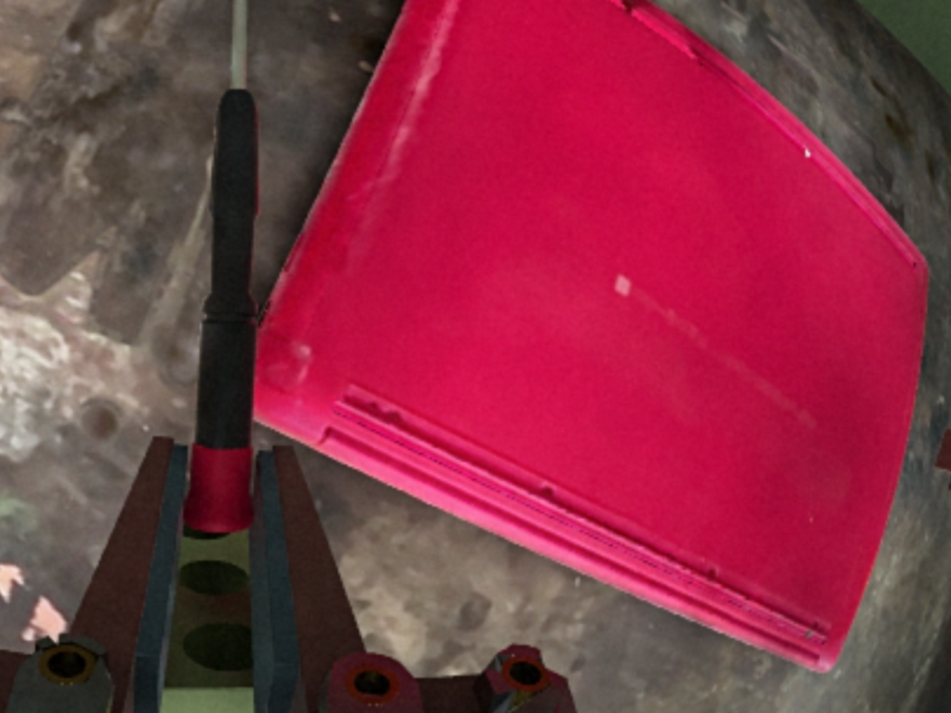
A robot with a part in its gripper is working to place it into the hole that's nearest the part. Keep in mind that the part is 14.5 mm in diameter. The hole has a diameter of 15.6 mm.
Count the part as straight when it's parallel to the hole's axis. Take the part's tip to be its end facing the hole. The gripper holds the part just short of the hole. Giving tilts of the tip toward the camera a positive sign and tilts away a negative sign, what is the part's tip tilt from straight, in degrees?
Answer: +7°

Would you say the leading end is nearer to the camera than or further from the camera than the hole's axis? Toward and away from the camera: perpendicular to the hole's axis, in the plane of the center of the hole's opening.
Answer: nearer

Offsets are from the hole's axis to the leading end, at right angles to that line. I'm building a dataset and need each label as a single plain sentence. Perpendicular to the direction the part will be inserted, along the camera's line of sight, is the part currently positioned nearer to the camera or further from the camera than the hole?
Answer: It is positioned nearer to the camera.

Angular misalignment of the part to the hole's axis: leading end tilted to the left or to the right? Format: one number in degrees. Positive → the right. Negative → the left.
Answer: 1
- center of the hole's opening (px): [212, 576]
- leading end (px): [217, 521]
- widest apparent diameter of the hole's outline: 72 px
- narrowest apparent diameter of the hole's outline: 35 px
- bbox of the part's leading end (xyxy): [180, 510, 254, 533]
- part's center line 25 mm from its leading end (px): [225, 396]
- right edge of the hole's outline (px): [248, 579]
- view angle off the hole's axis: 60°
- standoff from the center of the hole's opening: 17.2 mm
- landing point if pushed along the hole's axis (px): [211, 594]
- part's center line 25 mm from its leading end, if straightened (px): [226, 399]
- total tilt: 7°
